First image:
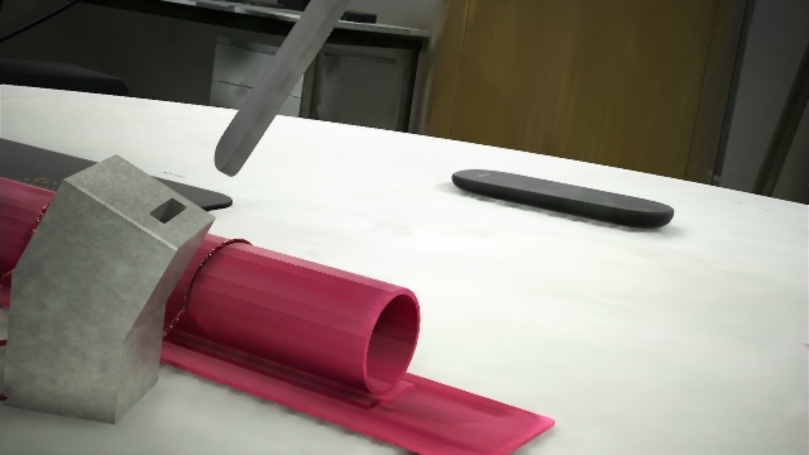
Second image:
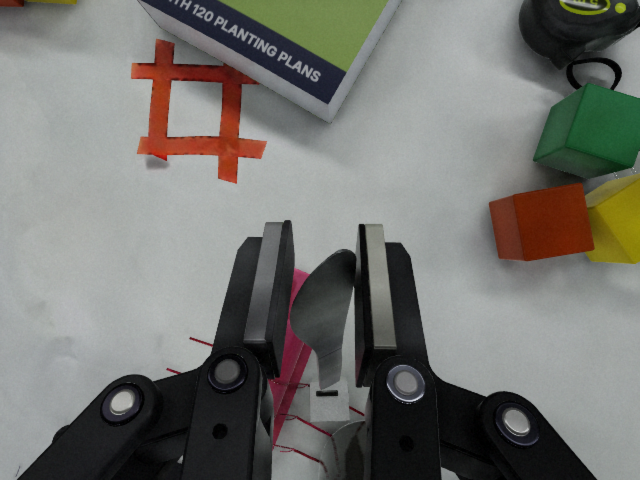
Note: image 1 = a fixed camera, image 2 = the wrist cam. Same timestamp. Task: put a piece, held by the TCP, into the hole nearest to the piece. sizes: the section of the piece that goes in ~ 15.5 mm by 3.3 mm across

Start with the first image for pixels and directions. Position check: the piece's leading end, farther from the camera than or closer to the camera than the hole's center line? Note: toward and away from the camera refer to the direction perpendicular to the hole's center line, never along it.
Closer

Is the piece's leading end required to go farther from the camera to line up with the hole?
Yes

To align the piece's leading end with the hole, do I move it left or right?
Left

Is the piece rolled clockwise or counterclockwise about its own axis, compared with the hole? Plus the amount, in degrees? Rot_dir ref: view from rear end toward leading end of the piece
Counterclockwise, 24 deg

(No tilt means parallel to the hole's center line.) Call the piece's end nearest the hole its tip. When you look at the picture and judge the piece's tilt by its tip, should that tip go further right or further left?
The tip should go further right.

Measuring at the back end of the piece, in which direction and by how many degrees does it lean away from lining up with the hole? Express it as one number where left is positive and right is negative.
-2°

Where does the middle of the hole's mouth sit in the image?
(168, 210)

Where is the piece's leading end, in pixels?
(221, 167)

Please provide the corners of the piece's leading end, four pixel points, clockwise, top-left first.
(211, 152), (224, 159), (230, 182), (217, 175)

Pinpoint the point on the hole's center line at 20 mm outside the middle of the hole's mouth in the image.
(212, 134)

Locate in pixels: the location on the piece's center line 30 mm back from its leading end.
(296, 51)

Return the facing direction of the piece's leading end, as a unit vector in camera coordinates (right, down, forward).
[-0.56, 0.79, 0.24]

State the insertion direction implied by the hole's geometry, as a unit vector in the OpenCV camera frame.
[-0.53, 0.81, 0.26]

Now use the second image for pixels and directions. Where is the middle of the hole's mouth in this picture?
(327, 393)

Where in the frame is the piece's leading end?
(329, 383)

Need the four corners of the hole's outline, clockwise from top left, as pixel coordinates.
(316, 390), (337, 390), (338, 396), (316, 396)

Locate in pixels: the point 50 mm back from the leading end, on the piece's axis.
(328, 373)

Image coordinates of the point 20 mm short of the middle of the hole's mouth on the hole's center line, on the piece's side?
(327, 391)

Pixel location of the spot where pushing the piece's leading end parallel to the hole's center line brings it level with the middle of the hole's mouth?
(329, 385)

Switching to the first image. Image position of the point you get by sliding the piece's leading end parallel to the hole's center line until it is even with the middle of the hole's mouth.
(186, 226)
